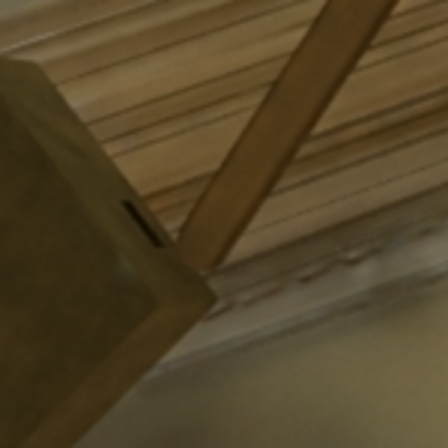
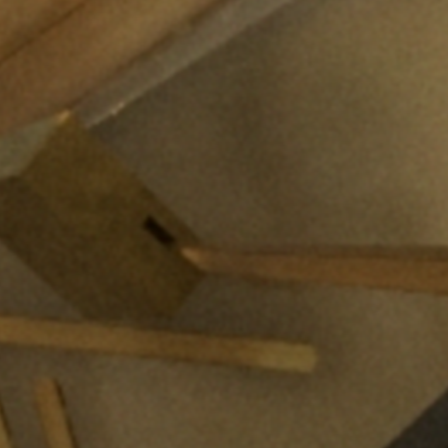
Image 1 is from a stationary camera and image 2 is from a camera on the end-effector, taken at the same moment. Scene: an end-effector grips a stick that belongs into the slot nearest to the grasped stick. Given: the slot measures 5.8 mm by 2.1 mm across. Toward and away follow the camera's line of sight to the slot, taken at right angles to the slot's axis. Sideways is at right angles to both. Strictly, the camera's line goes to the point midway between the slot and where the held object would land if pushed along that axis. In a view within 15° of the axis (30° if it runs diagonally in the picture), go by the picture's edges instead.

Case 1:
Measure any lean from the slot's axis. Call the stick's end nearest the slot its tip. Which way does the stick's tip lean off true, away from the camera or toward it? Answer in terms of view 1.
Away
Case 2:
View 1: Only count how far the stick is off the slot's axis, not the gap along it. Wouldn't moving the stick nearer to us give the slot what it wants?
No
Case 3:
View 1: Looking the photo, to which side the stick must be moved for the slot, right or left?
Left
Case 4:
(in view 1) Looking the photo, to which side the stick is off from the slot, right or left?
Right
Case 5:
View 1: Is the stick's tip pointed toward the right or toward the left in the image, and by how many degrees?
Toward the right, 10.1°
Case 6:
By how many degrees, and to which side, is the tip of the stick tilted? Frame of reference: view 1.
10.1° to the right
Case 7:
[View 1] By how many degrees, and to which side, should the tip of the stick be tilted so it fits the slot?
10.1° to the left
